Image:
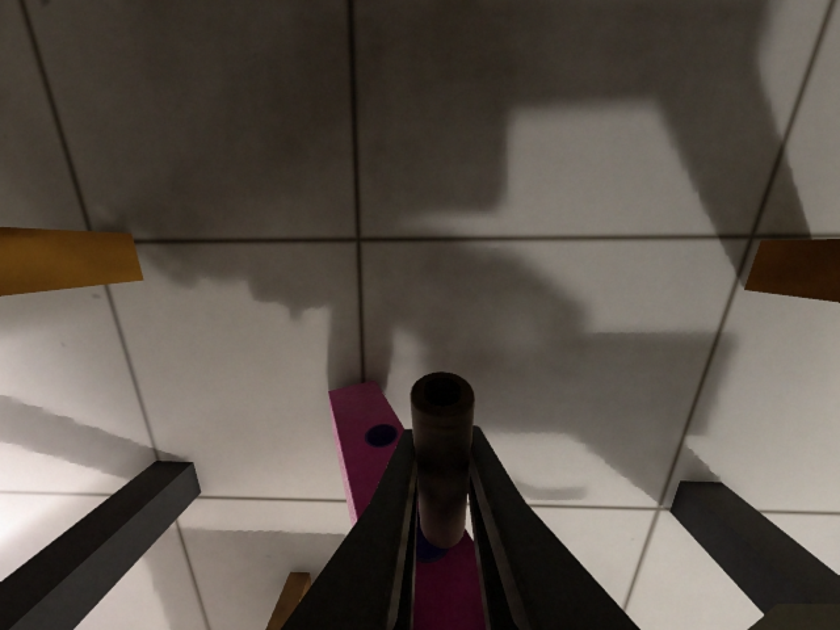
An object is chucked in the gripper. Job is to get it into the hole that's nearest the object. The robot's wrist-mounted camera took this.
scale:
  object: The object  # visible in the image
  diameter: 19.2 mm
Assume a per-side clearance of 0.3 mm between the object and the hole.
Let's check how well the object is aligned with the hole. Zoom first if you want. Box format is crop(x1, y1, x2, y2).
crop(320, 330, 620, 630)
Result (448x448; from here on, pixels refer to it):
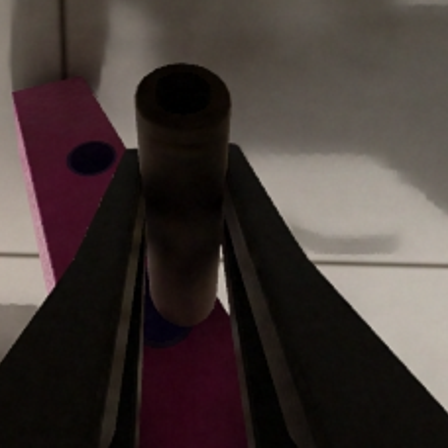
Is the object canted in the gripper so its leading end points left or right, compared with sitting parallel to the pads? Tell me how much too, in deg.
0 degrees
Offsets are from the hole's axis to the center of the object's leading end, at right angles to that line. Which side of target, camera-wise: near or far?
Near.
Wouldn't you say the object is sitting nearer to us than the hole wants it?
Yes
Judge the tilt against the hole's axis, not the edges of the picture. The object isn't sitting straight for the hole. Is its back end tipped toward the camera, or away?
Toward
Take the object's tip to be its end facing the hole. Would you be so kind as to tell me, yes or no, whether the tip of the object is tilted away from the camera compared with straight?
Yes
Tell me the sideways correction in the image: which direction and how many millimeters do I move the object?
Left, 7.0 mm
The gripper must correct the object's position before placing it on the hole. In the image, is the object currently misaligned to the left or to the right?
To the right
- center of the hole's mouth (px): [159, 302]
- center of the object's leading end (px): [183, 285]
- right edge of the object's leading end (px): [217, 287]
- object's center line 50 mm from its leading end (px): [182, 173]
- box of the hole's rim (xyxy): [125, 268, 192, 341]
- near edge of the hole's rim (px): [158, 342]
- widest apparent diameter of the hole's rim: 73 px
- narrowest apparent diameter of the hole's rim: 67 px
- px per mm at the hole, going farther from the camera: 3.6
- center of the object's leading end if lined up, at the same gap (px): [159, 281]
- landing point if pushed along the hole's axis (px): [182, 306]
